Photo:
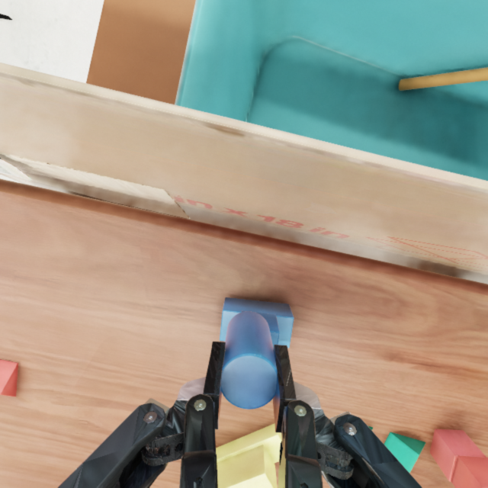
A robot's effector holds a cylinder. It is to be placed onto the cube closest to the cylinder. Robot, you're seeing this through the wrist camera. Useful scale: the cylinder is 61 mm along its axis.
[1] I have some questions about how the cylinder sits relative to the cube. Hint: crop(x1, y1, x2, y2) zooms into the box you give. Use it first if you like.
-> crop(150, 240, 350, 440)
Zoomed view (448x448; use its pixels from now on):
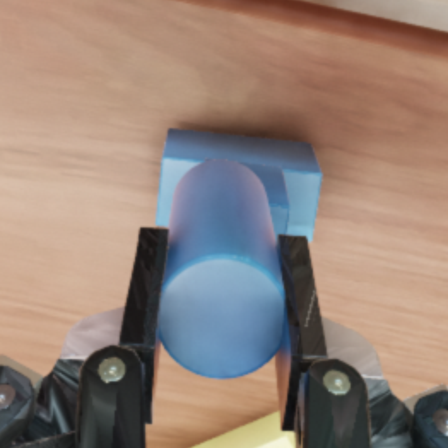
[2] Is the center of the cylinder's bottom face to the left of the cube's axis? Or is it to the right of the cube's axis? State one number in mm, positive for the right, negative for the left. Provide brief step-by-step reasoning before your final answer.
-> Leading end at [219, 203], cube at [241, 242]
Gap along the axis ≈ 5.4 mm
Pushed straight on, it lands at [219, 195]
Its miss has a component of 19.6 px to the left
Scale that way ≈ 3.08 px/mm
Offset = 19.6 / 3.08 = 6.4 mm
=> -6.4
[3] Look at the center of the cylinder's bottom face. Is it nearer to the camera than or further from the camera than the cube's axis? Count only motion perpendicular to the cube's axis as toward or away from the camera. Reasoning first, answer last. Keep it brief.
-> Leading end at [219, 203], cube at [241, 242]
Gap along the axis ≈ 5.4 mm
Pushed straight on, it lands at [219, 195]
Its miss has a component of 47.9 px nearer to the camera
Scale that way ≈ 2.81 px/mm
Offset = 47.9 / 2.81 = 17.0 mm
=> nearer
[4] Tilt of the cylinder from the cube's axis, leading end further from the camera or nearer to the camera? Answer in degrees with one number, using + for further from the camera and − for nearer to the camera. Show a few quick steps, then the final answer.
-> If it were straight, the cylinder would be seen about 29° from end-on
It's seen about 23° from end-on
Its back end leans 29 - 23 = 6° nearer to the camera, so its leading end points further from the camera
=> 6
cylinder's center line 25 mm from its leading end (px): [220, 241]
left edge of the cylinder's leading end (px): [172, 205]
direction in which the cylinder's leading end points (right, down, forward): [0.01, -0.11, 0.99]
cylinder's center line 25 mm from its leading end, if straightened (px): [219, 249]
